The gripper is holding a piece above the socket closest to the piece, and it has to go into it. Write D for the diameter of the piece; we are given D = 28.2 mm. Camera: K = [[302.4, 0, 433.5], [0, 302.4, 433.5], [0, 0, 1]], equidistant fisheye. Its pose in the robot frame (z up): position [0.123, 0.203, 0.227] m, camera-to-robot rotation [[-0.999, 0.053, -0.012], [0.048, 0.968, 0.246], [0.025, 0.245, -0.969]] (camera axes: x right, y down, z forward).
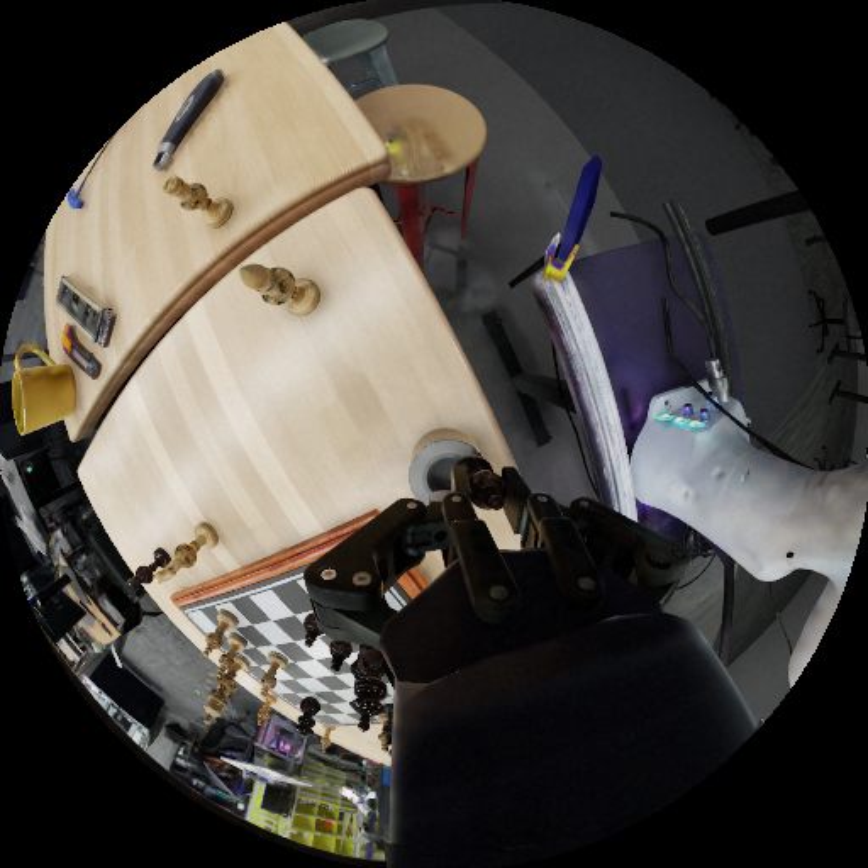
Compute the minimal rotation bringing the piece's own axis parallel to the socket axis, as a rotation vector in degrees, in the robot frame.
[-11, 3, 0]
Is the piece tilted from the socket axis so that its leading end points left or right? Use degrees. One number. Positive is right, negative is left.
-5
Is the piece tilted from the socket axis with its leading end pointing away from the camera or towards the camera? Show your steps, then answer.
If it were straight, the piece would be seen about 24° from end-on
It's seen about 15° from end-on
Its rear end leans 24 - 15 = 9° towards the camera, so its leading end points away from the camera
Final answer: away
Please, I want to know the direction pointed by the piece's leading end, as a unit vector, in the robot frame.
[0.05, 0.19, -0.98]
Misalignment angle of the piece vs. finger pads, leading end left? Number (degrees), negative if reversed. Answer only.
3
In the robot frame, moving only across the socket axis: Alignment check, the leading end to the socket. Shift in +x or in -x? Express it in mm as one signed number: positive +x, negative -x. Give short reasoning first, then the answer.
Move right ≈ -15.2 mm, along [-0.97, -0.23, 0.00]
Move away from the camera ≈ 0.3 mm, along [-0.23, 0.97, 0.00]
x: -15.2 × -0.97 + 0.3 × -0.23 = 14.7 mm
Final answer: 14.7
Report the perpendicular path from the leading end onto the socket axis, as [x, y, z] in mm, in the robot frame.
[14.8, 3.7, 0.0]
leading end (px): (471, 475)
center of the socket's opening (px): (448, 478)
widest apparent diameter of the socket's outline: 44 px
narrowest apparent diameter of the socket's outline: 40 px
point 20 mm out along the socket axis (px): (450, 490)
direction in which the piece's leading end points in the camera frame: [-0.06, -0.05, 1.00]
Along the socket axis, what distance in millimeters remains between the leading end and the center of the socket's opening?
Hard to tell from this far: about 0 to 19 mm. A closer look would help.
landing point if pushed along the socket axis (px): (469, 472)
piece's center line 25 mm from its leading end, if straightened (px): (476, 491)
